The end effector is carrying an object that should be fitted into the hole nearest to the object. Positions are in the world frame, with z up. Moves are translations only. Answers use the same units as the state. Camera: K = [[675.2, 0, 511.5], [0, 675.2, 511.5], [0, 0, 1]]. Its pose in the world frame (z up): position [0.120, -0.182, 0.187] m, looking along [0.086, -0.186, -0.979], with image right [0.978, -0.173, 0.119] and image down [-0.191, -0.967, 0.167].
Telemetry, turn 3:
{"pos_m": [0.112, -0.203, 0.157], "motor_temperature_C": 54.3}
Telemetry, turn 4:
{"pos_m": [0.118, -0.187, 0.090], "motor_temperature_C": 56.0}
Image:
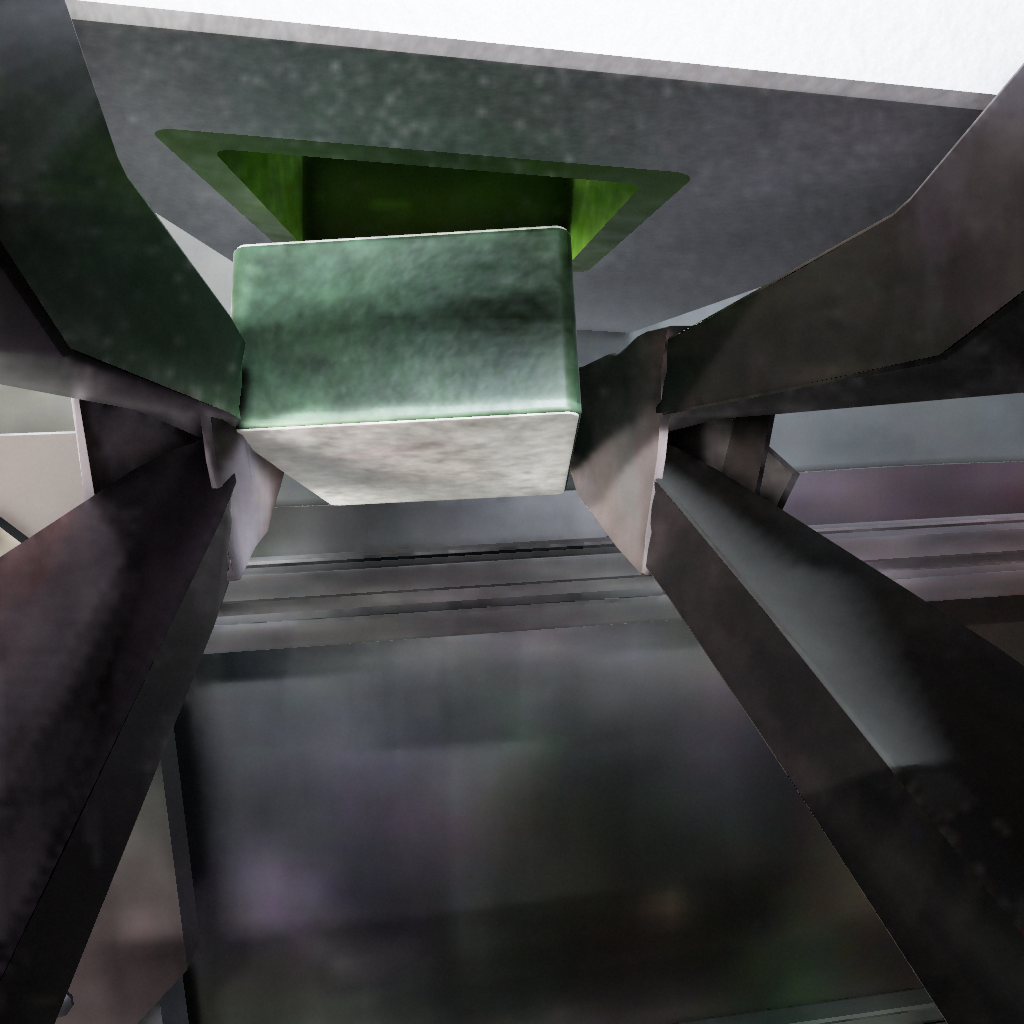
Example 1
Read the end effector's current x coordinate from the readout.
0.118 m
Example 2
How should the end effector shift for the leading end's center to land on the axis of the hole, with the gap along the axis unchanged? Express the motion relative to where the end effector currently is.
[0.001, 0.000, 0.011]
